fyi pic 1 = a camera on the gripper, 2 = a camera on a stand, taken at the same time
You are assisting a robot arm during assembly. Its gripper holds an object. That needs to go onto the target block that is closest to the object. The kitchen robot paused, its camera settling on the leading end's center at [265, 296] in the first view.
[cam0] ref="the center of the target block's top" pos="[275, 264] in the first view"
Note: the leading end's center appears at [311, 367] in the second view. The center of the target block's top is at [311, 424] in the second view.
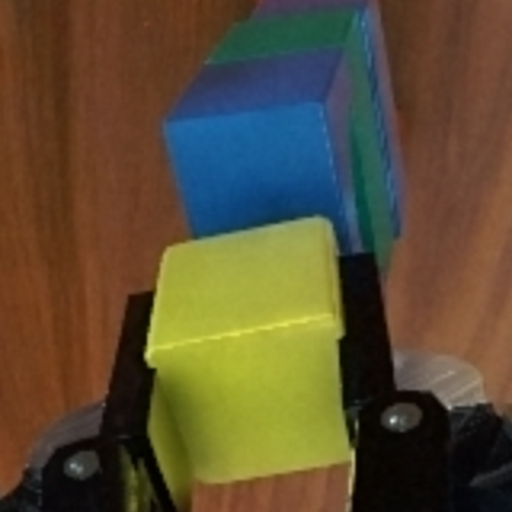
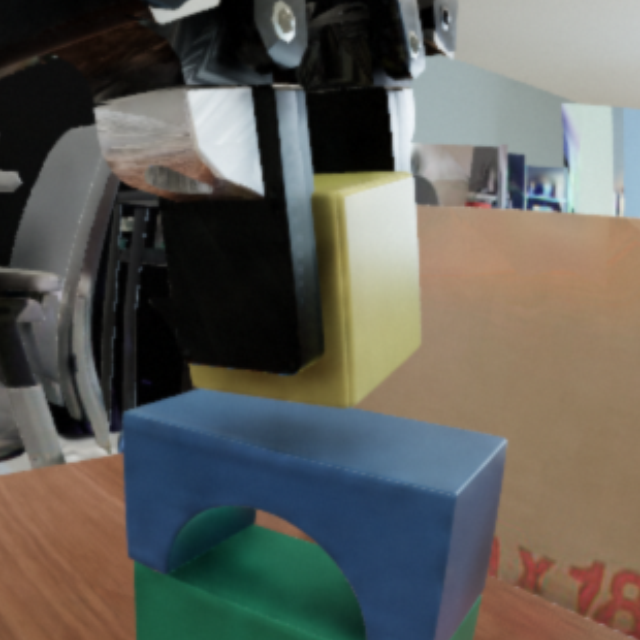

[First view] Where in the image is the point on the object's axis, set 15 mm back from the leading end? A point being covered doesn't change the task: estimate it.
[264, 349]
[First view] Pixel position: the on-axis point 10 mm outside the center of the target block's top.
[265, 294]
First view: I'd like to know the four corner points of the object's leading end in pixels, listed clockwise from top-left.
[160, 245], [330, 209], [362, 345], [207, 374]
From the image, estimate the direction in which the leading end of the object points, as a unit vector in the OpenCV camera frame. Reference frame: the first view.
[-0.01, -0.58, 0.81]
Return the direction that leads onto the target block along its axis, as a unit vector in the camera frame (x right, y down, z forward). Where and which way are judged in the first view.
[0.16, -0.57, 0.80]
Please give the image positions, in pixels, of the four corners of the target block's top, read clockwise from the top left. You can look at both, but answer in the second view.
[118, 411], [219, 380], [509, 435], [455, 494]
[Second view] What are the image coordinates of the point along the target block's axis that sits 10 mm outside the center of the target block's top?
[313, 366]
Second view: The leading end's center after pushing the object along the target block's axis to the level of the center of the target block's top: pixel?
[308, 424]
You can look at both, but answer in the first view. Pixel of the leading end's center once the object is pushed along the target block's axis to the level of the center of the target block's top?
[275, 267]
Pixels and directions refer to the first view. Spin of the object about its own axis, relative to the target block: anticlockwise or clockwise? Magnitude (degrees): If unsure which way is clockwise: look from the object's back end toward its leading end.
1 deg anticlockwise
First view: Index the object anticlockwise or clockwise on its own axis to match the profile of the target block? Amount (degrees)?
1 deg clockwise
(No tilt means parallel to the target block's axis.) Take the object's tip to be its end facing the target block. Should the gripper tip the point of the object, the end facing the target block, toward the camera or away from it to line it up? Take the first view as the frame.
Toward the camera
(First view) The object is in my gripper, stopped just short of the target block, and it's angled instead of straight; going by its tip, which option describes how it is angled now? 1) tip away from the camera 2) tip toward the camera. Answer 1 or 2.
1
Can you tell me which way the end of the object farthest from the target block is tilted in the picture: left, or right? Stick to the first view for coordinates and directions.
Right
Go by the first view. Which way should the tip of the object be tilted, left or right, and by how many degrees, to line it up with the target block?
Right, 10 degrees
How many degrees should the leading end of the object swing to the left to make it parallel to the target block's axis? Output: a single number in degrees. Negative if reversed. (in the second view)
7
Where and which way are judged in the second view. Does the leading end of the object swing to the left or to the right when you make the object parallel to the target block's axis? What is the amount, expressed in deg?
7 deg left
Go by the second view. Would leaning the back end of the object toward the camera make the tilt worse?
Yes
